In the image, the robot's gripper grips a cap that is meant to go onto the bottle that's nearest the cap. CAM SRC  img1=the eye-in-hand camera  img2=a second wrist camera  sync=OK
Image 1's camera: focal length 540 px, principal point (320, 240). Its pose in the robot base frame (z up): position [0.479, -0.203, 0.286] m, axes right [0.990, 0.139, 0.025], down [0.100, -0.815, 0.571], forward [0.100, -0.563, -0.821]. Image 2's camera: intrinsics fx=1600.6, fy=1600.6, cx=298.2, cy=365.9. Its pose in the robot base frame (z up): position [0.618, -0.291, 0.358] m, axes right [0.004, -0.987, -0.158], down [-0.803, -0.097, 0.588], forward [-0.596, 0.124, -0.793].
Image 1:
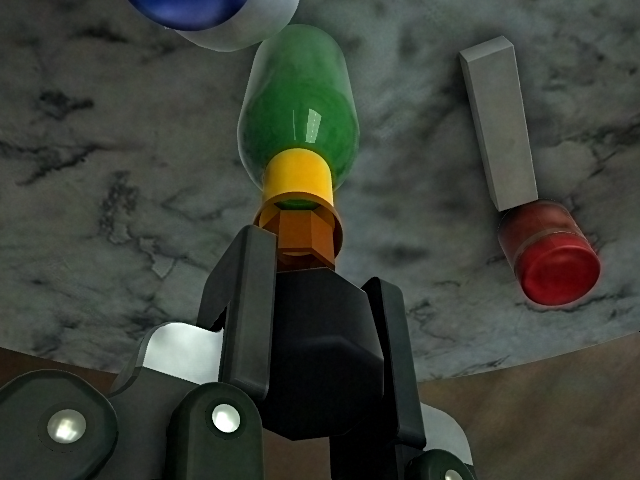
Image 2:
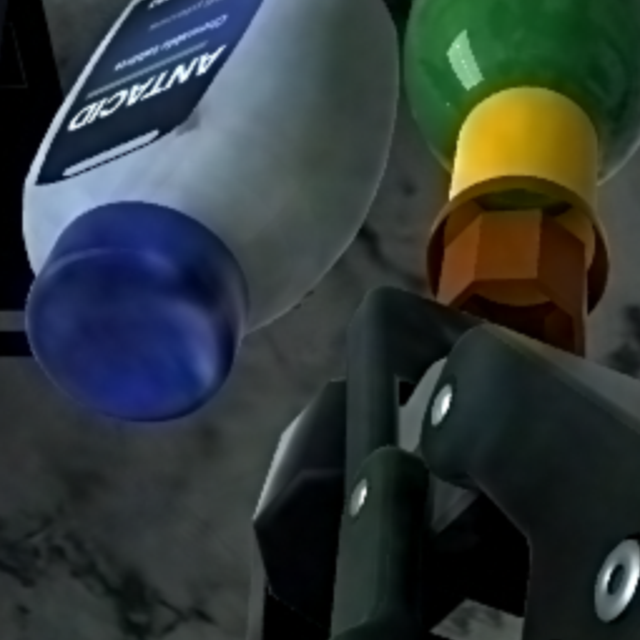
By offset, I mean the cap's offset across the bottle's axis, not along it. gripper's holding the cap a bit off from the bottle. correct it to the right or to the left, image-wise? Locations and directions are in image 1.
to the left
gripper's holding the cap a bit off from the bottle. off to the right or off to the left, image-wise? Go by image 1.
to the right
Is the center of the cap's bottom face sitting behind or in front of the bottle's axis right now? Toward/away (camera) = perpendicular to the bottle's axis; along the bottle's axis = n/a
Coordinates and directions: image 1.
In front
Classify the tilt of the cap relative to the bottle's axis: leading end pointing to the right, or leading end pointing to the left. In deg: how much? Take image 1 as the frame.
Left, 3.9°
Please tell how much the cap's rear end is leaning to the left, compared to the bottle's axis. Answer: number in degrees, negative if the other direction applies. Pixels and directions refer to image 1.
-3.9
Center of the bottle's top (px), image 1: (296, 279)
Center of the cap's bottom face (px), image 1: (305, 314)
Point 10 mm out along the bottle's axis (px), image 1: (295, 304)
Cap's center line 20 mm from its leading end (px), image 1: (313, 390)
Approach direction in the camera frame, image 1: [-0.02, -0.57, 0.82]
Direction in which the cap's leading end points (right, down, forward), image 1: [-0.09, -0.55, 0.83]
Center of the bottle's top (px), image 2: (509, 340)
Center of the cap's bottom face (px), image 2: (389, 454)
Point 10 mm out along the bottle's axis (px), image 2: (505, 383)
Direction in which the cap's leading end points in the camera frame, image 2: [0.19, -0.53, 0.83]
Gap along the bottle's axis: 28.2 mm
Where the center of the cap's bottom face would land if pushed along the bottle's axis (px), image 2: (411, 327)
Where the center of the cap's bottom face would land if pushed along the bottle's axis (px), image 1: (305, 237)
